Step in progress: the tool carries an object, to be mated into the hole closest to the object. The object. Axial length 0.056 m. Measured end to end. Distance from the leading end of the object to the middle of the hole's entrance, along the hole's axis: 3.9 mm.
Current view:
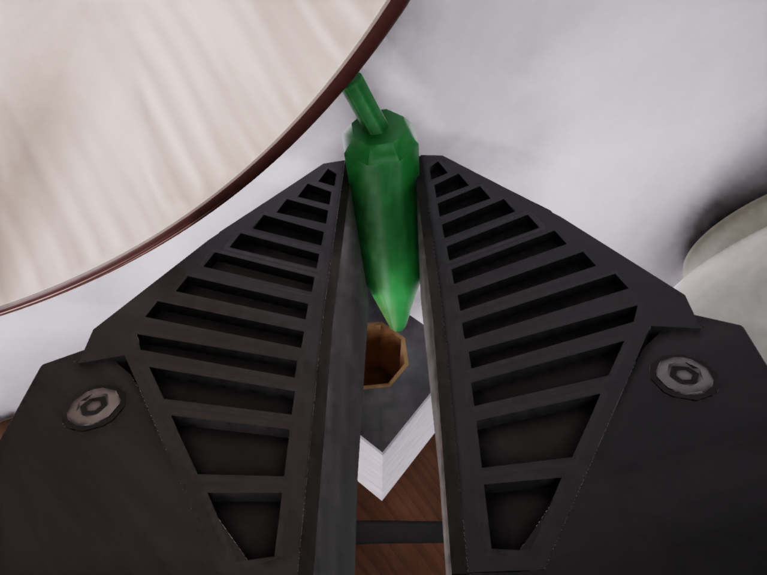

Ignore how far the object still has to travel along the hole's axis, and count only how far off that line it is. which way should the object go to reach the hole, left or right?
left

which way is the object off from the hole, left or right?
right

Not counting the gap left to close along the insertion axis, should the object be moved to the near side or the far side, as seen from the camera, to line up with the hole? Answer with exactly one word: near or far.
near

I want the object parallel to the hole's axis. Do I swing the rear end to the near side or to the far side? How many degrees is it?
Near side, 6°

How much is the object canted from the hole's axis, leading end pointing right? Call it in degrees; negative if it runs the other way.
5

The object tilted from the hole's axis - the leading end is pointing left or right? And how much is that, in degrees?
Right, 5°
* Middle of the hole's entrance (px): (371, 354)
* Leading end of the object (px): (398, 326)
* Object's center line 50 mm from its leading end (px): (377, 114)
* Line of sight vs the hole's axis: 25°
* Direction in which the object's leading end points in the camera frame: [0.07, 0.60, 0.80]
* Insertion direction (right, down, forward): [-0.01, 0.51, 0.86]
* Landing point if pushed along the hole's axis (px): (397, 335)
